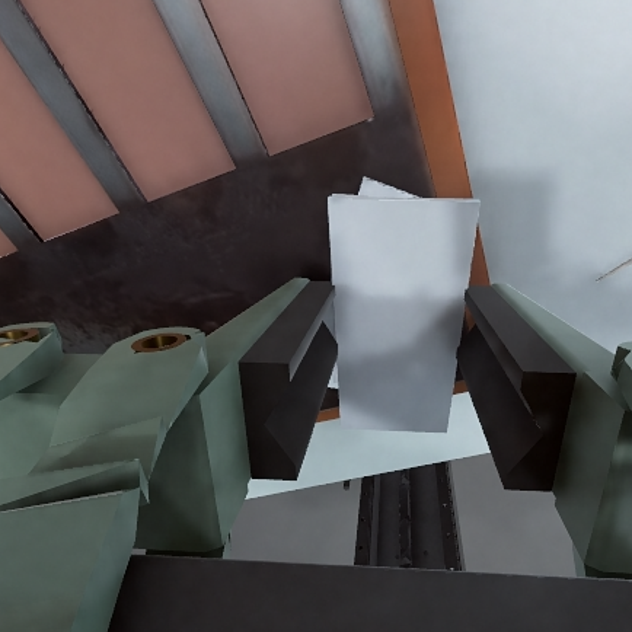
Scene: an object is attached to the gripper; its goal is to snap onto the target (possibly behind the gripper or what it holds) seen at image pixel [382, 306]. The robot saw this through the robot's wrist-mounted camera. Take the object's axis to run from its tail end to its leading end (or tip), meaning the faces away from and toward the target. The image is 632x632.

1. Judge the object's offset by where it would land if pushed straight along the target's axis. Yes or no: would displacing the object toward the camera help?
No
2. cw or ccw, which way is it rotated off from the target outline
ccw
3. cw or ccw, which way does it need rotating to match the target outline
cw
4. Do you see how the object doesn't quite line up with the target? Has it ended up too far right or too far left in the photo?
It's ended up too far right.
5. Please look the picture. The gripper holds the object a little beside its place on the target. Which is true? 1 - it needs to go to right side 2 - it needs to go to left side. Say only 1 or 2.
2
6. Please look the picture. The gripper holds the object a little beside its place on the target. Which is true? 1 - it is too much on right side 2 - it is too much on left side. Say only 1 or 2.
1
